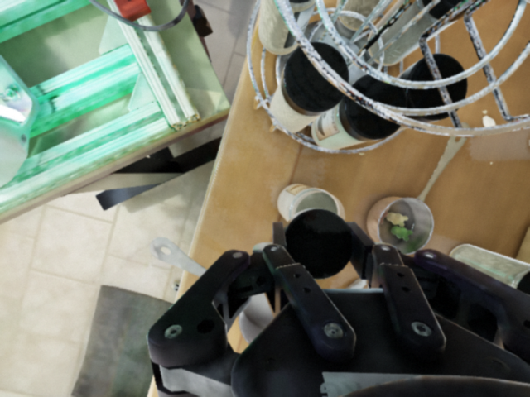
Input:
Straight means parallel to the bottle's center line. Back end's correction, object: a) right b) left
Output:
a
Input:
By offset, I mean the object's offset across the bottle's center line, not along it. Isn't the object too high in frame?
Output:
No
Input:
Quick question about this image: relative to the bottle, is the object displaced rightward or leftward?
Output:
It's displaced leftward.
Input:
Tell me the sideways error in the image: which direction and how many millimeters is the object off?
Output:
Left, 11 mm
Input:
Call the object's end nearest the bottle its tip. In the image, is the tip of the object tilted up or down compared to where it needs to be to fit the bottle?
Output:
down
